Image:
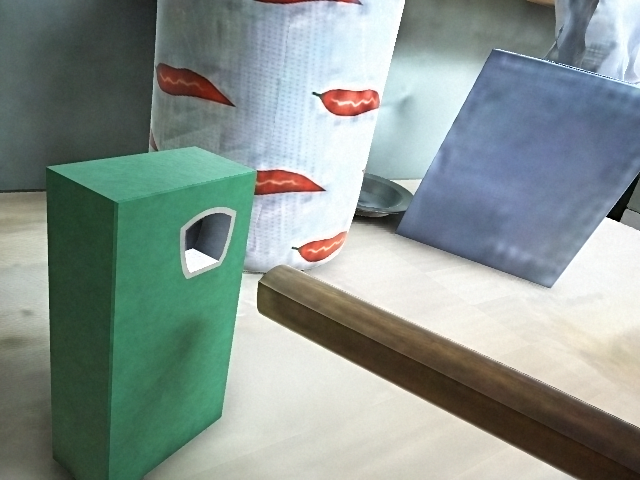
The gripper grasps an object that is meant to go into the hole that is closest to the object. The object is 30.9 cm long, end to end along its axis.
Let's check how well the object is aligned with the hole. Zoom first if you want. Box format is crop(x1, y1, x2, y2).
crop(30, 110, 400, 480)
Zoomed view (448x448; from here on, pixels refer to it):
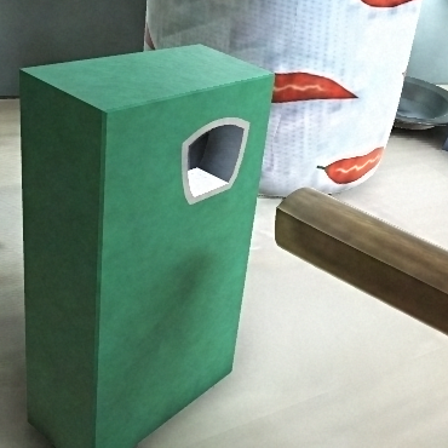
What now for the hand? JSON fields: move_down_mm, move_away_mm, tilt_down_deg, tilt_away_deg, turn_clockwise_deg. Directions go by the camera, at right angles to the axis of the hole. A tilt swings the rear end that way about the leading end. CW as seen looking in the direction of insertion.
{"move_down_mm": -3.4, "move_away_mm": -8.0, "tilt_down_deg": 0, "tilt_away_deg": -1, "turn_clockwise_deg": 0}
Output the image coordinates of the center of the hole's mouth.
[215, 158]
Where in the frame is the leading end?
[291, 213]
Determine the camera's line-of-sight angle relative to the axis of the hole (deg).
53°
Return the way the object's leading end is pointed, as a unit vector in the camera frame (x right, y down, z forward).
[-0.83, -0.36, 0.42]
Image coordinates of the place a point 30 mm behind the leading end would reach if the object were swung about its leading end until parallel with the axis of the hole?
[404, 271]
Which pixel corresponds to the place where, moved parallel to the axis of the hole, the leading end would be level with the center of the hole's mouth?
[226, 180]
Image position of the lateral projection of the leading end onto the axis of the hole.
[282, 191]
